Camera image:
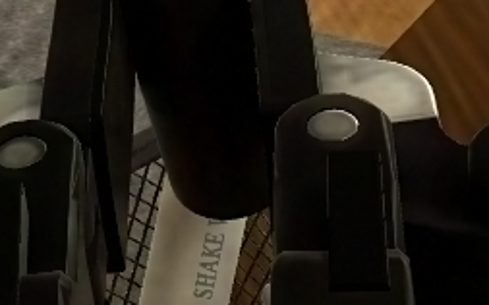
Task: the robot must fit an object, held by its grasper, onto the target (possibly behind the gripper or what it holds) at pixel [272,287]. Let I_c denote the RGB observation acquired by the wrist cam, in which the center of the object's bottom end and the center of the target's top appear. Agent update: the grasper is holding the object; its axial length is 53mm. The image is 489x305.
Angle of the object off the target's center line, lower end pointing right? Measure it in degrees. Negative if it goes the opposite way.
-1

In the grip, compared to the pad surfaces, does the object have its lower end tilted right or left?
Right

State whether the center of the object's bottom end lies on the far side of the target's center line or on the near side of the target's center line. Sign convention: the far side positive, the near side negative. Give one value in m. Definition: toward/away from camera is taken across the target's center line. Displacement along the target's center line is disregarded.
0.0001

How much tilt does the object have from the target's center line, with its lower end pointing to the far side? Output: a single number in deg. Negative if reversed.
9

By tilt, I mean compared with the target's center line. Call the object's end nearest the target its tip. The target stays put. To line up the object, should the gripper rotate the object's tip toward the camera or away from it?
Rotate the tip 9° toward the camera.

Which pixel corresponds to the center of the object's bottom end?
(233, 166)

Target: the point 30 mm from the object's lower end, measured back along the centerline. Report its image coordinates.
(189, 23)

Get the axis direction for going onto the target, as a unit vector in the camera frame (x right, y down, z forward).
[0.26, 0.84, 0.49]

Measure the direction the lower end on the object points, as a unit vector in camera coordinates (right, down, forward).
[0.21, 0.76, 0.61]

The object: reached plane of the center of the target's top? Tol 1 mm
No

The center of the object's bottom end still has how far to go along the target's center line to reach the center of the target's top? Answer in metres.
0.0249 m

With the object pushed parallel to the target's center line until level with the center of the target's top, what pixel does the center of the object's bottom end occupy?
(273, 286)

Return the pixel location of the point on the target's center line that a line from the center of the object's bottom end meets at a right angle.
(231, 167)
